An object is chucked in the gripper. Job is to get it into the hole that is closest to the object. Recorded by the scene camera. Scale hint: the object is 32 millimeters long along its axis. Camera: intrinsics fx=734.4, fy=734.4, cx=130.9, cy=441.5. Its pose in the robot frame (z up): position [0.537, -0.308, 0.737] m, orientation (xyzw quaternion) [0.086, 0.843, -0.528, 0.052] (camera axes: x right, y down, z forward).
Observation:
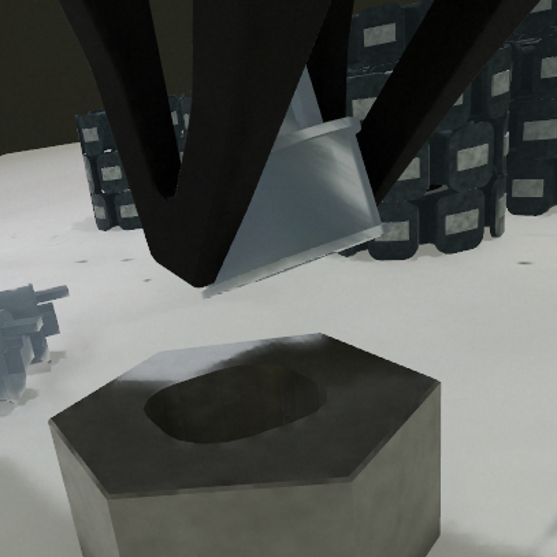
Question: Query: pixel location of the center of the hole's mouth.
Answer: (232, 399)

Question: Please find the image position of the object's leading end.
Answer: (293, 268)

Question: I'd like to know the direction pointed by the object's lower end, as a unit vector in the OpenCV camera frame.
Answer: [0.33, 0.93, 0.14]

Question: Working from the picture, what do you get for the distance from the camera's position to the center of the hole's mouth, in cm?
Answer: 14.7 cm

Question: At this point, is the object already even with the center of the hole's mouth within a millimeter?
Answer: No

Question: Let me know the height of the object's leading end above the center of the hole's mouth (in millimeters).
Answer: 24.8

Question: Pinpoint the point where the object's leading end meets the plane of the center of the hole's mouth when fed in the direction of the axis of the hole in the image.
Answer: (304, 395)

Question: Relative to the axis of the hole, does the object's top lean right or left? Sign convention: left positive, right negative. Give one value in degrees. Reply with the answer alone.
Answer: +12

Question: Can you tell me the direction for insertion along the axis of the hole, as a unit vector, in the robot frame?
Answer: [0.00, 0.00, -1.00]

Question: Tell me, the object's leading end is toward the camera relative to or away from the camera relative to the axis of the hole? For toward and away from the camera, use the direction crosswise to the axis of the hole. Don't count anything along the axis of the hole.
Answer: Toward

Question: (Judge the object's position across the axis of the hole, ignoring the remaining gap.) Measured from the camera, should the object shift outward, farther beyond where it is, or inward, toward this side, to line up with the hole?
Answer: Outward

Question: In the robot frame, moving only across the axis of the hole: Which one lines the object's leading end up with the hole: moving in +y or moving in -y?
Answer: -y

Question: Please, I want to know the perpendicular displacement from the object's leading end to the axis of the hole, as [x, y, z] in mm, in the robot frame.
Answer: [13.1, -4.5, 0.0]

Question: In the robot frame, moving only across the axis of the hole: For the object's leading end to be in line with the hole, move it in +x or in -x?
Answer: +x

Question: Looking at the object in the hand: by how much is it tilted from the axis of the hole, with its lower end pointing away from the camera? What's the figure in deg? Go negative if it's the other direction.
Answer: -16

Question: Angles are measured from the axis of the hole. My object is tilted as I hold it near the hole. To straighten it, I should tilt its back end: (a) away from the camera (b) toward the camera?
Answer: b
